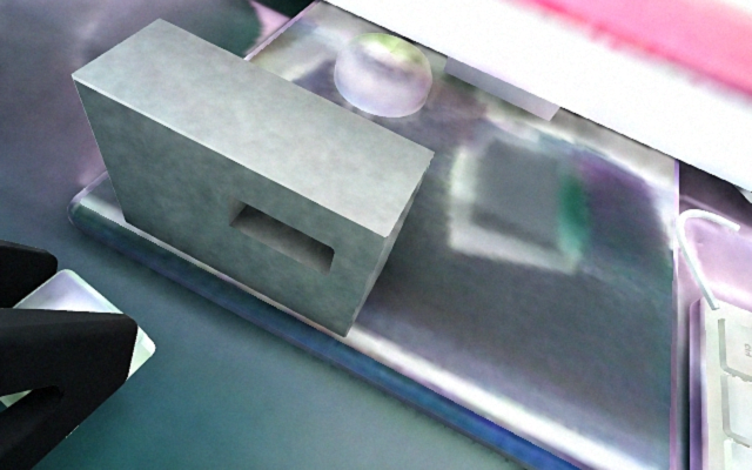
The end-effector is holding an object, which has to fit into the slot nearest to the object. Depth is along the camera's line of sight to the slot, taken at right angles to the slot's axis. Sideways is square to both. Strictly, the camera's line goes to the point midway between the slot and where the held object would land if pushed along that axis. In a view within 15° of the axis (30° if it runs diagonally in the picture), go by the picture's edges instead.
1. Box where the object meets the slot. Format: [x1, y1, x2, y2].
[0, 20, 450, 470]
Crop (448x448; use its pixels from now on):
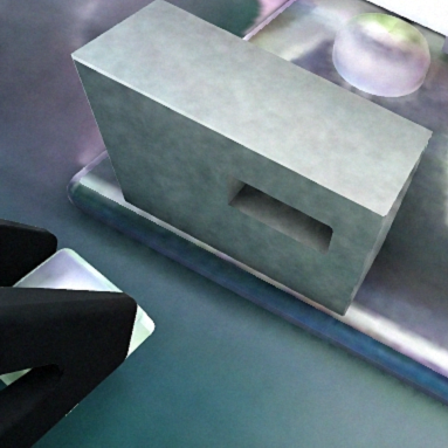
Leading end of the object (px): [112, 284]
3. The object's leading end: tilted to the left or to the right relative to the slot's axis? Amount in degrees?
8° right
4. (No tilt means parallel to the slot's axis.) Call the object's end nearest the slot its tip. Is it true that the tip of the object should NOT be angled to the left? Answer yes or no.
no
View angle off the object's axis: 87°
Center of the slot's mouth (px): [277, 215]
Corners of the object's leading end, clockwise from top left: [65, 243], [144, 310], [158, 326], [83, 263]
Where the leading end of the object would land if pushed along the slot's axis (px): [204, 185]
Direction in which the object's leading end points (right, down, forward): [0.58, -0.66, 0.49]
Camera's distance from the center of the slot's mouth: 11.6 cm
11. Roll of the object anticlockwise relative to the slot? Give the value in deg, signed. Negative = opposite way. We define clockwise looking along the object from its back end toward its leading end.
6
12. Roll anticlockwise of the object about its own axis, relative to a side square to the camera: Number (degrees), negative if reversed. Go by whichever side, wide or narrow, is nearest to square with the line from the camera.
34
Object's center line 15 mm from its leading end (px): [46, 341]
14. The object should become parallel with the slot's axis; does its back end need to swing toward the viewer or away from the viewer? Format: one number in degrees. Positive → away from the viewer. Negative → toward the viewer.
-9
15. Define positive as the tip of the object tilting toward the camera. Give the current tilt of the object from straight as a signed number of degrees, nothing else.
9
